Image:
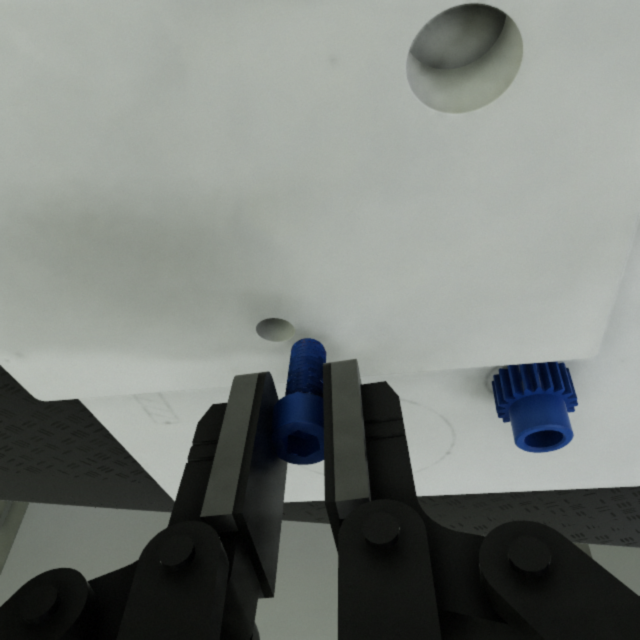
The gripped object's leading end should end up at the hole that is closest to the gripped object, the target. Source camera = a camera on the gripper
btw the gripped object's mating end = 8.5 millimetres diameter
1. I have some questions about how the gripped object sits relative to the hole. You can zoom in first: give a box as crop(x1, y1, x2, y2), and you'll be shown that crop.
crop(210, 290, 400, 480)
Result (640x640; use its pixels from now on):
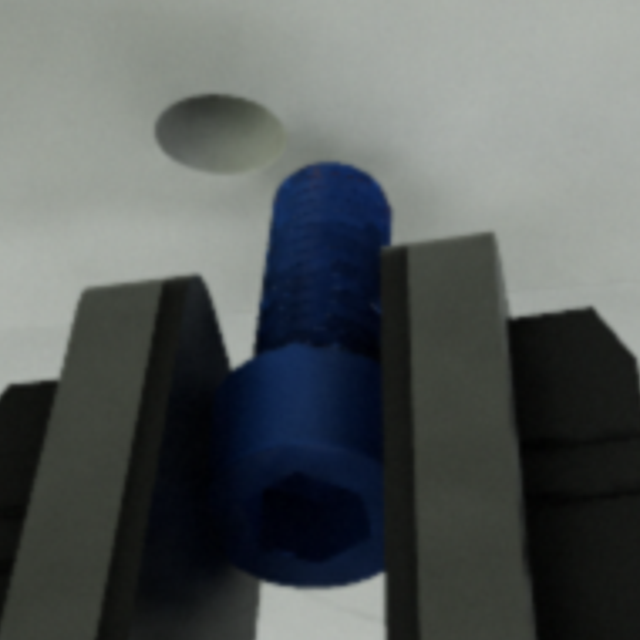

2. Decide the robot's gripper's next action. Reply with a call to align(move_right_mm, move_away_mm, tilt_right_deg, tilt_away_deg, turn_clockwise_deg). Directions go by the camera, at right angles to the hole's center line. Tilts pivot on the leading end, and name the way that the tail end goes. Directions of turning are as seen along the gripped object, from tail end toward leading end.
align(-8.1, -0.8, 1, 13, 0)
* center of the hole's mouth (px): [220, 137]
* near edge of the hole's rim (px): [221, 96]
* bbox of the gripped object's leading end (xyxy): [272, 162, 392, 253]
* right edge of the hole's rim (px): [285, 141]
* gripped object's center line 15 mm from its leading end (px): [322, 363]
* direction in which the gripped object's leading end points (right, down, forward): [0.03, -0.61, 0.79]
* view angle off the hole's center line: 52°
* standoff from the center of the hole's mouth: 5 mm
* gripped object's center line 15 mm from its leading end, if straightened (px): [323, 398]
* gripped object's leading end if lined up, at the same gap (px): [214, 193]
